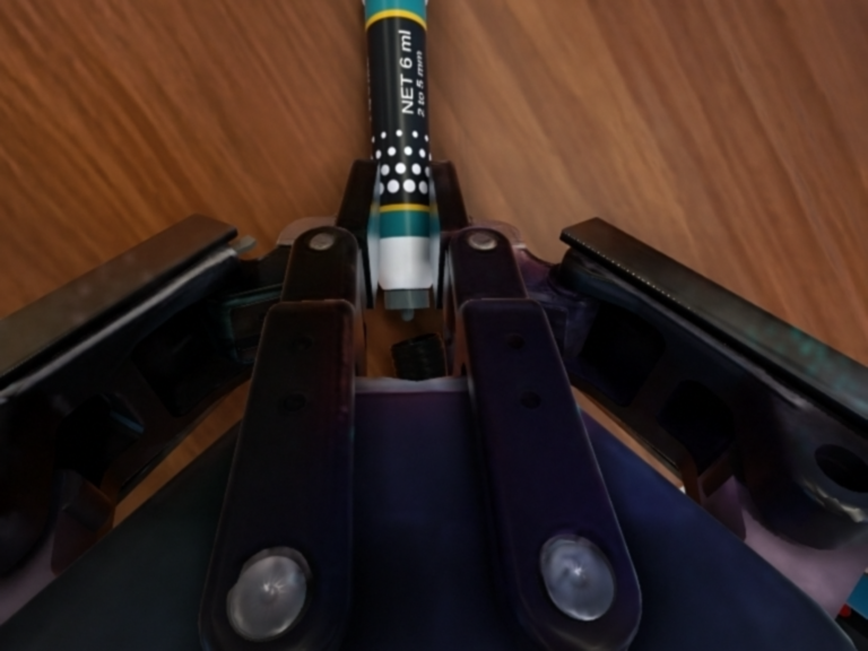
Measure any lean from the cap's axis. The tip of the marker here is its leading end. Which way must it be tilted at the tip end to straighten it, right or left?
right
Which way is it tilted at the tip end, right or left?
left
